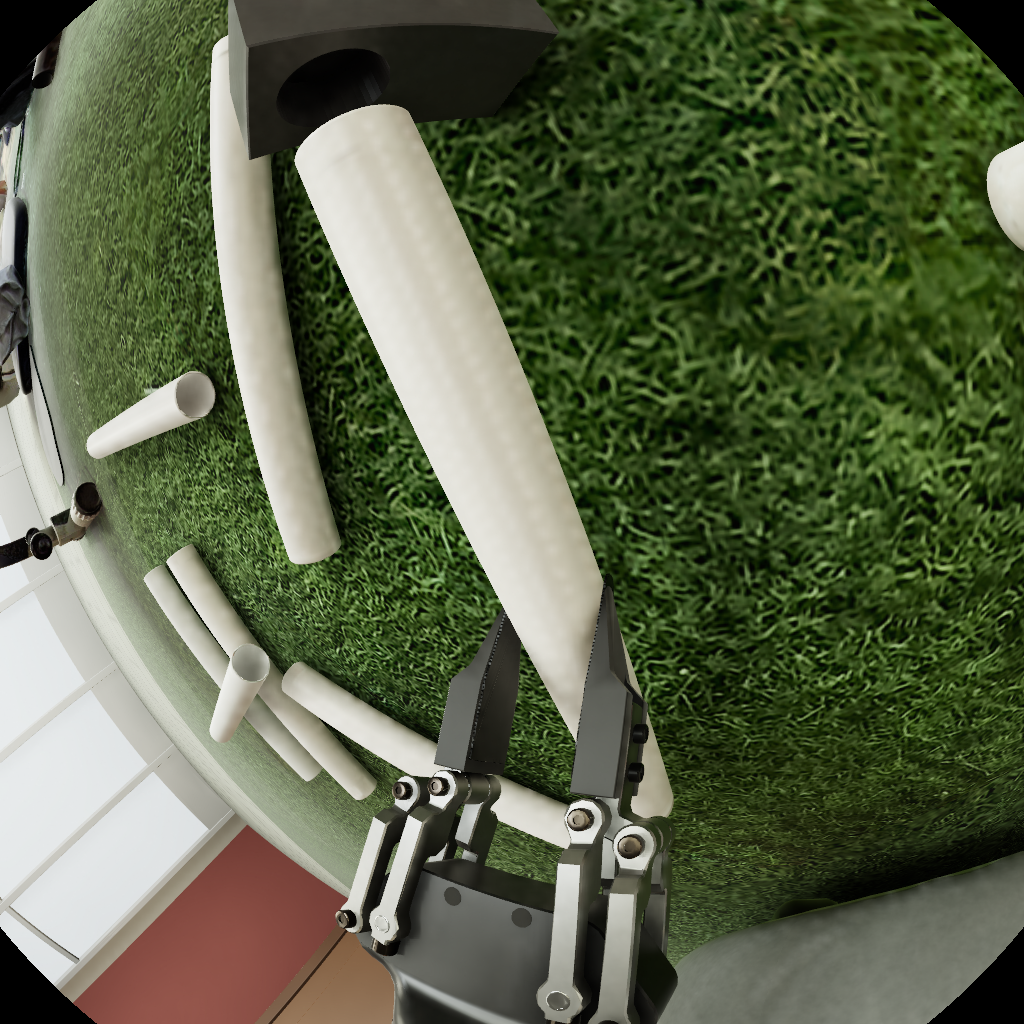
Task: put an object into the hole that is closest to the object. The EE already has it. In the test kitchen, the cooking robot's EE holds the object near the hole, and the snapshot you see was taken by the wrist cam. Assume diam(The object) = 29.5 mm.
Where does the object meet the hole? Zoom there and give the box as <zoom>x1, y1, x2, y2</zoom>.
<zoom>0, 0, 590, 590</zoom>
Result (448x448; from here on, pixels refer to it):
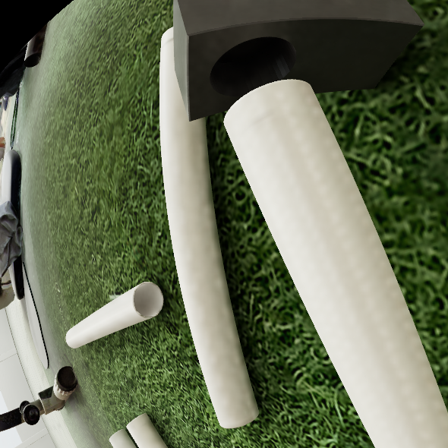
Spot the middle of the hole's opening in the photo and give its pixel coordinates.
(253, 68)
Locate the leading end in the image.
(267, 106)
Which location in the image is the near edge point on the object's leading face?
(259, 86)
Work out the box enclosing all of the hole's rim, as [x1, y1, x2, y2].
[209, 36, 296, 96]
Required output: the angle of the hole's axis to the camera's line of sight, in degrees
48°
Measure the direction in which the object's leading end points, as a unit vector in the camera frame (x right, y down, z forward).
[-0.37, -0.84, -0.40]
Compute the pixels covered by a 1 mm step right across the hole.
3.0
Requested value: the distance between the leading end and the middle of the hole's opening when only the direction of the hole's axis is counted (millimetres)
19.9 mm
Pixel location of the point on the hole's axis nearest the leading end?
(269, 106)
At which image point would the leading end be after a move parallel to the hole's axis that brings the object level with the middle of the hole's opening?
(252, 67)
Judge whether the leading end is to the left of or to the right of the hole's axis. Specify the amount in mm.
left, 0.4 mm
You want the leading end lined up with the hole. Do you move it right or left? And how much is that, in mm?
right, 0.4 mm
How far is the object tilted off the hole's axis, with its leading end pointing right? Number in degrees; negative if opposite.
-1
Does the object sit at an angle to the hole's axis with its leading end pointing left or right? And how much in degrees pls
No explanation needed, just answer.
left, 1°
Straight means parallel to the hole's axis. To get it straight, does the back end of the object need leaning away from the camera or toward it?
Toward the camera
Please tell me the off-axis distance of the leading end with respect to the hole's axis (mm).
0.7 mm
